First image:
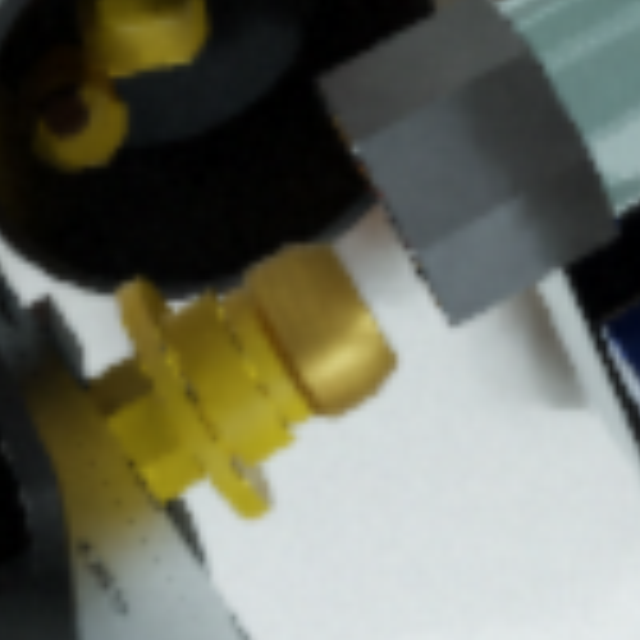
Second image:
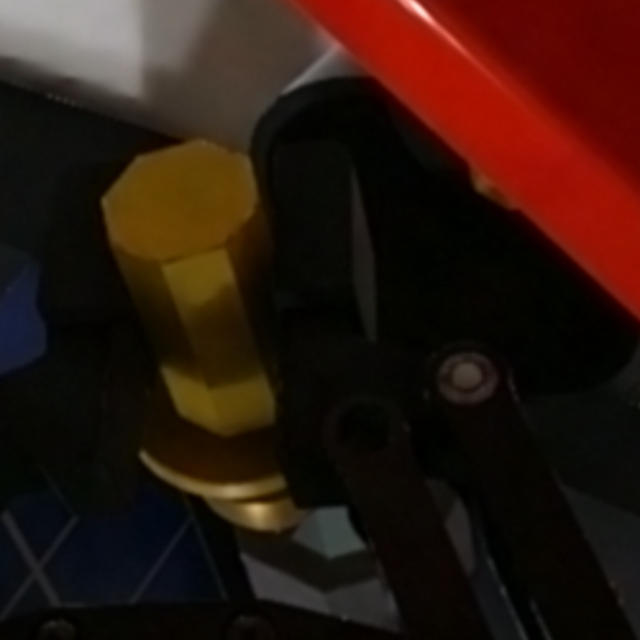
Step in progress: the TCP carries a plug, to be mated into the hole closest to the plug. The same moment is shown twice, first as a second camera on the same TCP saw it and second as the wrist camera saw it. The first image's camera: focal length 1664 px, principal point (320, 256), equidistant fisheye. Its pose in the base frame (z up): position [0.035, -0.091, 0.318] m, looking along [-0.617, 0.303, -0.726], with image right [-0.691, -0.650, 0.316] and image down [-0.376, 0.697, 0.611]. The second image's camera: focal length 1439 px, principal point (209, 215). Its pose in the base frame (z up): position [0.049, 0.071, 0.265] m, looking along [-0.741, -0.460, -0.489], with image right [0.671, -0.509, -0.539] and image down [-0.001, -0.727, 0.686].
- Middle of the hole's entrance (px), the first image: (383, 207)
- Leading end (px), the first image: (365, 301)
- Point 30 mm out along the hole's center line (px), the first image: (135, 345)
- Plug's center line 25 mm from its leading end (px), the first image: (159, 420)
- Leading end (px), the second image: (274, 477)
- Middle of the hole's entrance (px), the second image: (339, 480)
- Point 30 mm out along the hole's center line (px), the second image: (304, 337)
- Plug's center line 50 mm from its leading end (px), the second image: (184, 212)
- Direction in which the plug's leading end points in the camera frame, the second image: [0.21, 0.65, 0.73]
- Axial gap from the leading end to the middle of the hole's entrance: 6.4 mm
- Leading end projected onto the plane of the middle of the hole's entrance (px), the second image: (282, 504)
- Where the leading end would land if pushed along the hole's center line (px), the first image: (419, 271)

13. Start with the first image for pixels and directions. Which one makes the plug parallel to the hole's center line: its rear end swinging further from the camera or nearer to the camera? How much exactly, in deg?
Further, 1°

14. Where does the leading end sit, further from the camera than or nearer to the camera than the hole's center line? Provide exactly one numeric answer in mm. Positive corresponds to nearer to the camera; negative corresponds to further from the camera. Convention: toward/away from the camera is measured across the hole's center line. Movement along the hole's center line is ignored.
1.2

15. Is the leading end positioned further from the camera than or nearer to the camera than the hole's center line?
Nearer

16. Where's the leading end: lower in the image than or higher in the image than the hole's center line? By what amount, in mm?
Lower, 7.7 mm

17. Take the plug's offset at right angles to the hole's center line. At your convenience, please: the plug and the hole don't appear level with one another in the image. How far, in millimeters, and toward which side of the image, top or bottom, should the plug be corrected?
Toward the top, 7.7 mm

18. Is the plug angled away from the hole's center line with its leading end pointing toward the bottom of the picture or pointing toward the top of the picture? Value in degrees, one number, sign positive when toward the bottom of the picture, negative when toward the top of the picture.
-1

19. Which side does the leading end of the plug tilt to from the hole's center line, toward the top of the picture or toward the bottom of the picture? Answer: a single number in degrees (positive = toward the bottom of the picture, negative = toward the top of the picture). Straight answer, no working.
-1

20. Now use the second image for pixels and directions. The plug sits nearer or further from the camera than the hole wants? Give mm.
Nearer, 1.3 mm.

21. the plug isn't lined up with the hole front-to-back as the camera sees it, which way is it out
forward, toward the camera
